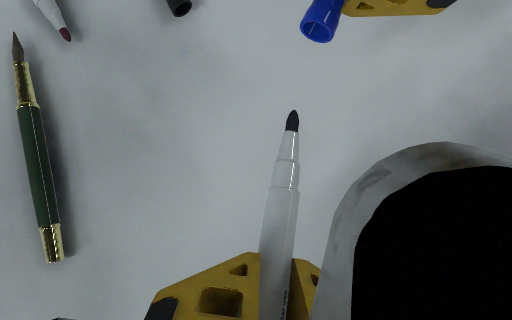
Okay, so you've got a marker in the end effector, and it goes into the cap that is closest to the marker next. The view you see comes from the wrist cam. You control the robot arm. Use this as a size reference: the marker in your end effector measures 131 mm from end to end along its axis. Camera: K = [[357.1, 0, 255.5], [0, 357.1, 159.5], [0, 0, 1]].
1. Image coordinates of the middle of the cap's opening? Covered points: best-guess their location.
(316, 31)
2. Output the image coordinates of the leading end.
(294, 110)
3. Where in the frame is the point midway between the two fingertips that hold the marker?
(272, 265)
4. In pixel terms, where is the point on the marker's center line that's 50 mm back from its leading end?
(275, 252)
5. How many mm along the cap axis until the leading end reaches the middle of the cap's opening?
34 mm
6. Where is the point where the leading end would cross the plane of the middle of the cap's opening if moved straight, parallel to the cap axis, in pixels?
(328, 33)
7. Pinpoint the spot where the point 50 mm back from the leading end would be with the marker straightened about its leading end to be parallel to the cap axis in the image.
(236, 240)
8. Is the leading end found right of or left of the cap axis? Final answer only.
Right
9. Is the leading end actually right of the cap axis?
Yes
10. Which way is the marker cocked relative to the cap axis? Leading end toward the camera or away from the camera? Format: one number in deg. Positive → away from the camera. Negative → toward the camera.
+1
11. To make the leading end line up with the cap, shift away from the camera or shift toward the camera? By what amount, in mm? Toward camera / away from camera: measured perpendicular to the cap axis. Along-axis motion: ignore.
Away, 3 mm
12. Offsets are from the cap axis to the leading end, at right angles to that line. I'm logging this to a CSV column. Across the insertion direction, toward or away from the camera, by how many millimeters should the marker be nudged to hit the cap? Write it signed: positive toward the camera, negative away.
-3
